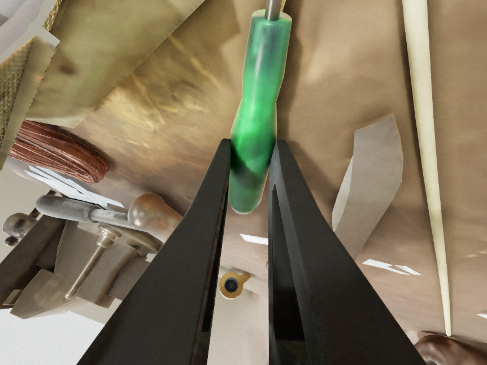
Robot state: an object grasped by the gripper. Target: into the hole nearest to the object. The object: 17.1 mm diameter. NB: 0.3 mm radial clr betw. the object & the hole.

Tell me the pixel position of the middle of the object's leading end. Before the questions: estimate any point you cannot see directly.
(242, 204)

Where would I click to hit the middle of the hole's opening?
(231, 284)

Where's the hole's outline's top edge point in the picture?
(231, 277)

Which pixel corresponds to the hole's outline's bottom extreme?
(231, 292)

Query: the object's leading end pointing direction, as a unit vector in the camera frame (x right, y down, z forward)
[-0.07, 0.59, 0.80]

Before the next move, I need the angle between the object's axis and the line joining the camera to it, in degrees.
28.1

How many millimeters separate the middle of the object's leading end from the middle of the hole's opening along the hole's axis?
Can't tell exactly when looking along the axis: about 237 to 276 mm. A look from the side would settle it.

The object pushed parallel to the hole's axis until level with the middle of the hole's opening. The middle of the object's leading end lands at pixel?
(229, 279)

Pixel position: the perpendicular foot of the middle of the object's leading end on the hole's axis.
(248, 217)

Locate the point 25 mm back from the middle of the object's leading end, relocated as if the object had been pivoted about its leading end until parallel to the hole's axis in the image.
(247, 181)

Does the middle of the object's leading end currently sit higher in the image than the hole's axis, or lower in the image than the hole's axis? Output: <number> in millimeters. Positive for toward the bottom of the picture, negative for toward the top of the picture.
-7.2

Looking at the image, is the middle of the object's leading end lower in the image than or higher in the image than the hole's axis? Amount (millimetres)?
7.2 mm higher

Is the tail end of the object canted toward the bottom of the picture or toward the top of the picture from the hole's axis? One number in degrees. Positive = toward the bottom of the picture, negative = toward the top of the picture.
-3.7

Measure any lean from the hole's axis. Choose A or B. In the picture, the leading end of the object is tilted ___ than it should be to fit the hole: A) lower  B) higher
A
